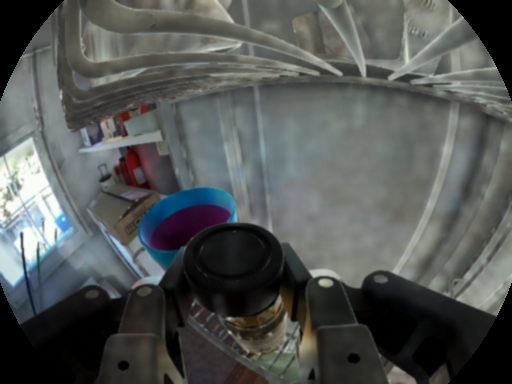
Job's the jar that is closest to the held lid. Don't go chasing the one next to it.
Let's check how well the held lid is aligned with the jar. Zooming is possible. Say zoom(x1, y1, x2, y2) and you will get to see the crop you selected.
zoom(170, 180, 330, 340)
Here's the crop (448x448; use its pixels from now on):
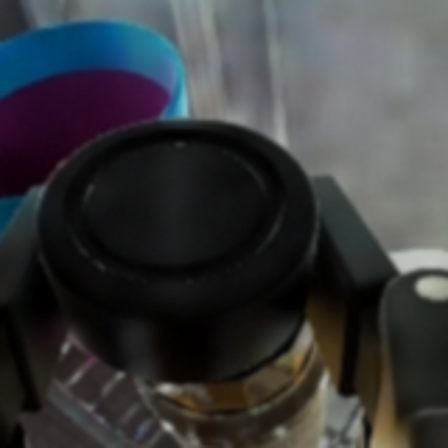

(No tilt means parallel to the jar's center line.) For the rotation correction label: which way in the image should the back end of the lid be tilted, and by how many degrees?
Left, 6.6°

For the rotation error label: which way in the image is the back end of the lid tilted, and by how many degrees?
Right, 6.6°

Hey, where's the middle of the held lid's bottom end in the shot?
x=184, y=275

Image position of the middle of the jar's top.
x=208, y=291

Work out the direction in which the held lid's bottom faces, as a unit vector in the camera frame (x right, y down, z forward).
[0.01, 0.90, 0.44]

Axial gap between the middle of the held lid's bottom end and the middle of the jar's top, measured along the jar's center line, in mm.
7 mm

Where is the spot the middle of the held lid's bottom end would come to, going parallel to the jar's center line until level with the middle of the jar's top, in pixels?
x=191, y=295
